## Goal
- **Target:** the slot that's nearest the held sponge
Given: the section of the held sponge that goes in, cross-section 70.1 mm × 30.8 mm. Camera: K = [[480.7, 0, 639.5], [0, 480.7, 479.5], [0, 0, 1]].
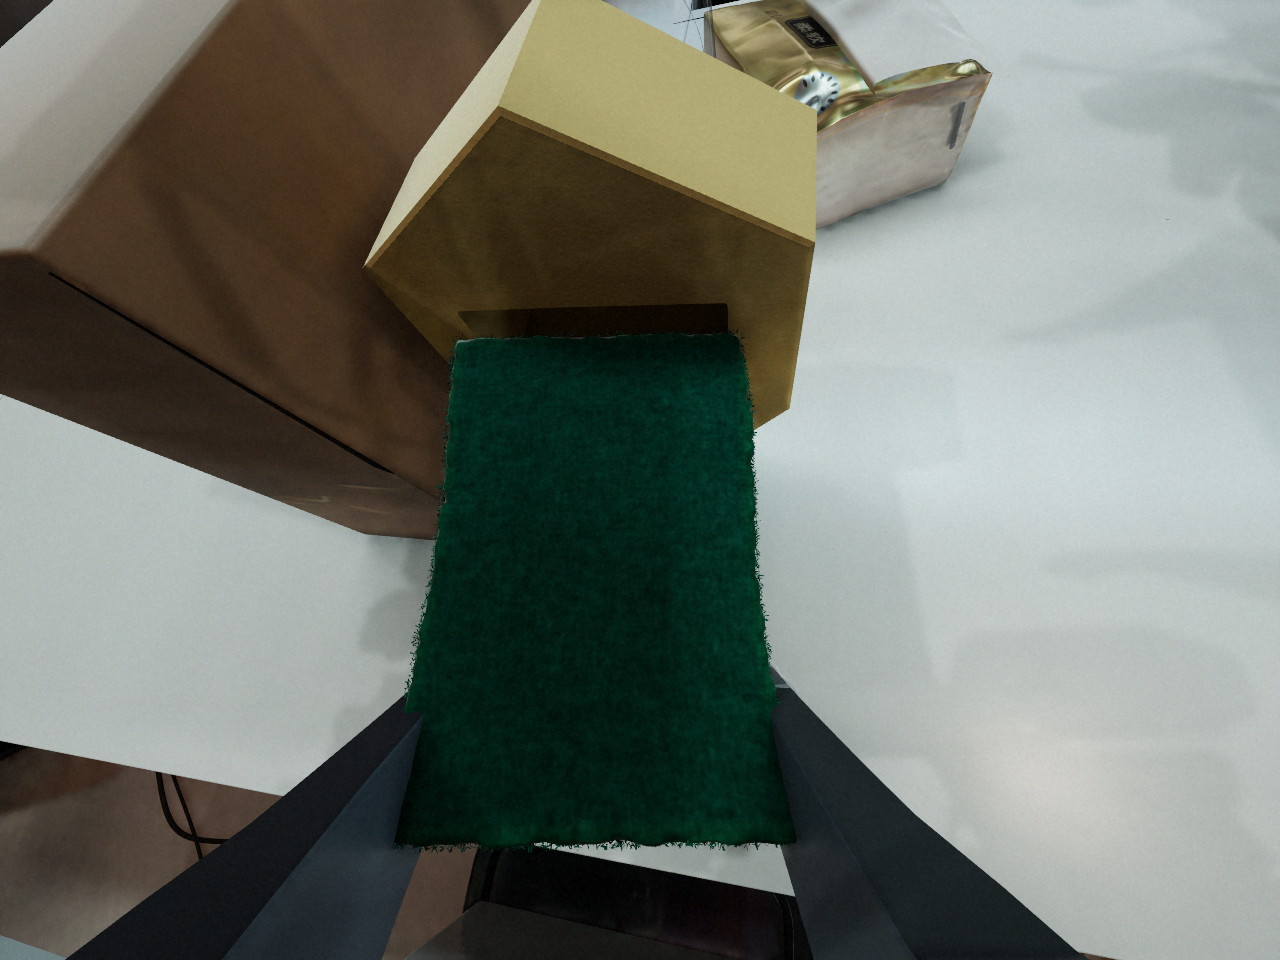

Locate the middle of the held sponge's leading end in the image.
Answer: [602, 365]

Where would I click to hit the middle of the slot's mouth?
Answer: [599, 348]

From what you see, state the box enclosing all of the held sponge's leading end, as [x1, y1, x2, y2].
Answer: [451, 324, 742, 397]

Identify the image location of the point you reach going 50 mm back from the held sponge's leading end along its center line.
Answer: [599, 551]

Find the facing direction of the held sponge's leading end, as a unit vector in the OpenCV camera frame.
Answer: [-0.01, -0.93, 0.37]

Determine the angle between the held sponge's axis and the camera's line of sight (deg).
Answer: 55 degrees

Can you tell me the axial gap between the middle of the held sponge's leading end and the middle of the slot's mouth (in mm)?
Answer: 7.7 mm

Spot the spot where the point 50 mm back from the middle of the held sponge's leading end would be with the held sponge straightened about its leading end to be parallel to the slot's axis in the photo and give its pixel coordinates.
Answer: [564, 548]

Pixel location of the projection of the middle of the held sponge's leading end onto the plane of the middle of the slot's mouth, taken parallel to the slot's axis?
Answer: [607, 341]

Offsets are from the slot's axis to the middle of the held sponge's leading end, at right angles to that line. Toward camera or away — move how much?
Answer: 3.7 mm away from the camera.

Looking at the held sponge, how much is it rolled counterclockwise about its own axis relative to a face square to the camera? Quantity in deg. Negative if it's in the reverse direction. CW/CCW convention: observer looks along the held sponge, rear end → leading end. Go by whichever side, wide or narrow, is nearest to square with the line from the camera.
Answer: +6

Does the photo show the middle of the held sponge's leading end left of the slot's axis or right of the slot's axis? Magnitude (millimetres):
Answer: right, 1.8 mm

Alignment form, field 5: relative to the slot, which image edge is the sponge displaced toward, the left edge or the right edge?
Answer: Right edge

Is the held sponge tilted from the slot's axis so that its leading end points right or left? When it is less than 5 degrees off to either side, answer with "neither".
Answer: left

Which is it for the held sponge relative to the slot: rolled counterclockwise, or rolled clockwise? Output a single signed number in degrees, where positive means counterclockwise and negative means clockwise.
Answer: -11

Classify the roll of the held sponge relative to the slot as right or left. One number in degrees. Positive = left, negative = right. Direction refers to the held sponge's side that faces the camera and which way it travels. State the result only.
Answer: -11
